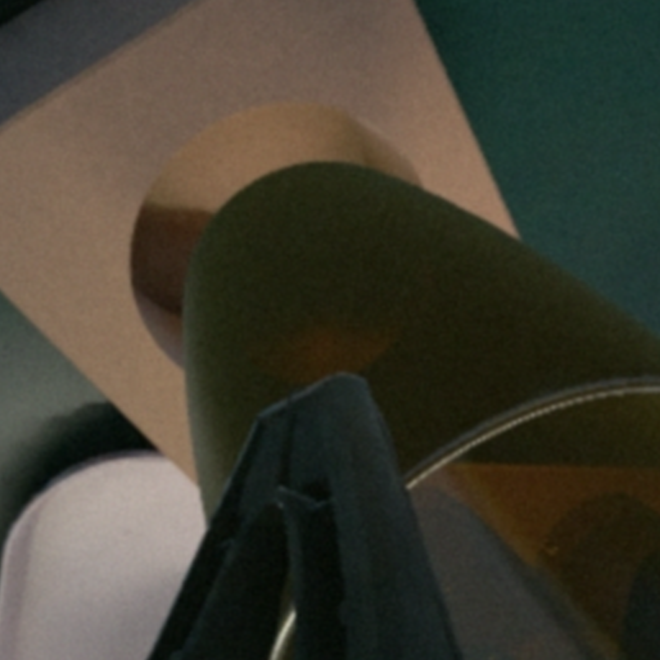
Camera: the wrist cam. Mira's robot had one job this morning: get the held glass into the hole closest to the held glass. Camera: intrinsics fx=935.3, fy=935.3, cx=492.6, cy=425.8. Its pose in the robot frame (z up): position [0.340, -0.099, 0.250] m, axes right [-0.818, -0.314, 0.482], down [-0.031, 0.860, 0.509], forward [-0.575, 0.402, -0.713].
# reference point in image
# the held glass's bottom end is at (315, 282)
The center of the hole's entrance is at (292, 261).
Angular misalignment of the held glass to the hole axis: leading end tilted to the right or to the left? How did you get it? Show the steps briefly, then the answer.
Leading end at (315, 282)
50 mm back along its center line: (408, 420)
If it were straight, that would be at (420, 403)
The difference has a component of 13.1 px to the left
At about 5.75 px/mm, that's 13.1 / 5.75 = 2.3 mm
Its tail end leans asin(2.3 / 50) = 3° that way, so its leading end points to the right
Final answer: Right
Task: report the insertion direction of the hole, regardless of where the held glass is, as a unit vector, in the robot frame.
[0.00, 0.00, -1.00]
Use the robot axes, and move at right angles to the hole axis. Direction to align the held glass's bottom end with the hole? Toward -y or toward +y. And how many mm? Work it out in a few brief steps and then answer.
Move to the right ≈ 1.0 mm, along [-0.93, -0.36, 0.00]
Move toward the bottom of the picture ≈ 3.1 mm, along [-0.36, 0.93, 0.00]
y: 1.0 × -0.36 + 3.1 × 0.93 = 2.5 mm
Final answer: +y, 2.5 mm
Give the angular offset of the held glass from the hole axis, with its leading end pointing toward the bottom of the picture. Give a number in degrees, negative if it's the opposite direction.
-3
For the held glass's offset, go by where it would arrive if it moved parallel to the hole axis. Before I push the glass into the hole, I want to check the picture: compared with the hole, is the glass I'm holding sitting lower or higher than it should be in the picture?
higher
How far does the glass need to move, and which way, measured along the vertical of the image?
3.1 mm toward the bottom
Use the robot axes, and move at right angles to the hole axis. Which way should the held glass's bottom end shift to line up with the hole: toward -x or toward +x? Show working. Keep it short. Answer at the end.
Move to the right ≈ 1.0 mm, along [-0.93, -0.36, 0.00]
Move toward the bottom of the picture ≈ 3.1 mm, along [-0.36, 0.93, 0.00]
x: 1.0 × -0.93 + 3.1 × -0.36 = -2.0 mm
Final answer: -x
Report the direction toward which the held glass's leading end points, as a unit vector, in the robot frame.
[-0.02, -0.06, -1.00]
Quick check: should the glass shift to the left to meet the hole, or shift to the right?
It should shift to the right.
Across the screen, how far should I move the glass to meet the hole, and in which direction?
1.0 mm to the right
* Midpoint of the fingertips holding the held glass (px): (532, 496)
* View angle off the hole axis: 29°
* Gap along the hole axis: 18.2 mm
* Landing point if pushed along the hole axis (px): (286, 249)
